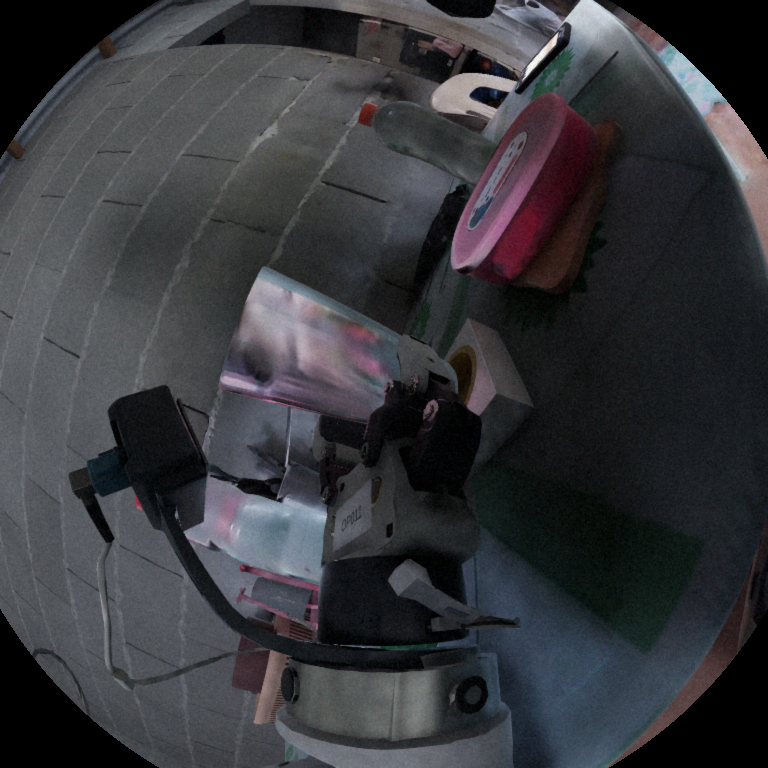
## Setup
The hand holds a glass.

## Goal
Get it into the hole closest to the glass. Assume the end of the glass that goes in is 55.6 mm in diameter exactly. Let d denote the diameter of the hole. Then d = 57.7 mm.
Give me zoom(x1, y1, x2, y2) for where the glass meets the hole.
zoom(190, 250, 580, 640)
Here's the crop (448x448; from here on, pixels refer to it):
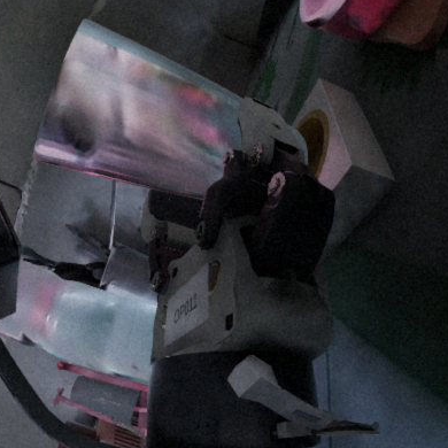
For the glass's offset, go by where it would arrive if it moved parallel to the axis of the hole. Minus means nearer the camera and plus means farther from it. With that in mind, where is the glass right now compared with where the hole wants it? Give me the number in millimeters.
-3.8 mm
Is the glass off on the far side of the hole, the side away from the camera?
No
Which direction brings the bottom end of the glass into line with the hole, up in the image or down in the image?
Up
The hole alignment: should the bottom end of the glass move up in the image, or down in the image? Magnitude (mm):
Up, 9.1 mm
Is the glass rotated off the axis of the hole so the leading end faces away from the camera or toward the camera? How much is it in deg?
Away, 17.2°
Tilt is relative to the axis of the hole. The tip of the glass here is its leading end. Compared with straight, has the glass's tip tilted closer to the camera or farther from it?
Farther from the camera.
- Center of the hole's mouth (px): (299, 161)
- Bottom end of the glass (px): (279, 169)
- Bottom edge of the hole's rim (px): (283, 204)
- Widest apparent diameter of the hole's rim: 92 px
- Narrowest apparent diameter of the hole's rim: 35 px
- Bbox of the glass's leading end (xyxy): [253, 129, 309, 211]
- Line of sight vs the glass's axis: 53.4°
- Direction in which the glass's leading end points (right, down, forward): [0.84, 0.30, 0.46]
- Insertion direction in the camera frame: [0.93, 0.32, 0.17]
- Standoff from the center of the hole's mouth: 12.2 mm
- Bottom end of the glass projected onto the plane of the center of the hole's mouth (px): (296, 175)
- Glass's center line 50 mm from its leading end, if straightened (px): (200, 142)
